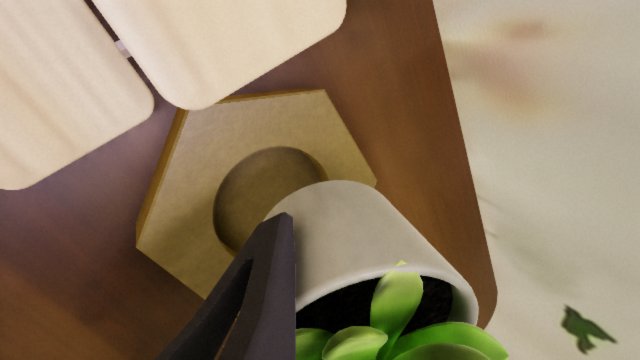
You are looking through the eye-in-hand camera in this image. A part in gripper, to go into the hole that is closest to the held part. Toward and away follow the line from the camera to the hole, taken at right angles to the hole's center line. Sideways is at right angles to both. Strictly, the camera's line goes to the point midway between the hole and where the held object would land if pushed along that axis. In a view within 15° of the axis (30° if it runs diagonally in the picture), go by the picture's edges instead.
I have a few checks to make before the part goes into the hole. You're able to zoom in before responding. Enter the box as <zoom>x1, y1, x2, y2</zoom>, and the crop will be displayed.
<zoom>170, 20, 510, 360</zoom>
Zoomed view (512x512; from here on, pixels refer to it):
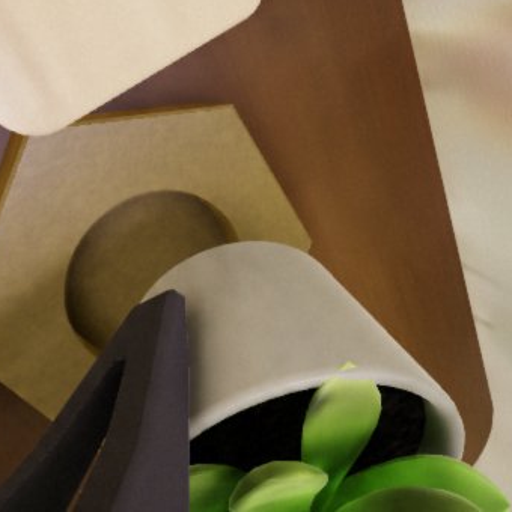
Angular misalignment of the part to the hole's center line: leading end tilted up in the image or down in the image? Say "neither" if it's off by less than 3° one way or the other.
up
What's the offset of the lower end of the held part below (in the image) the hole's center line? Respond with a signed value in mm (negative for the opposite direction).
-4.5
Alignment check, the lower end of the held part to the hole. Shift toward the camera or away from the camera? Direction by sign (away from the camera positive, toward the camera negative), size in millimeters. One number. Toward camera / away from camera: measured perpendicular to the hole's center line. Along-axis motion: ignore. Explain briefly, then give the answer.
Leading end at (236, 328), hole at (162, 283)
Gap along the axis ≈ 44.3 mm
Pushed straight in, it lands at (174, 278)
Its miss has a component of 5.6 px away from the camera
Scale that way ≈ 2.43 px/mm
Offset = 5.6 / 2.43 = 2.3 mm
=> -2.3
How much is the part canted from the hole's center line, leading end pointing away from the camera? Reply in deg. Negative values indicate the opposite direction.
0
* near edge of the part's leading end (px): (167, 268)
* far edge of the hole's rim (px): (219, 331)
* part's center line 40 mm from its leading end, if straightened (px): (331, 406)
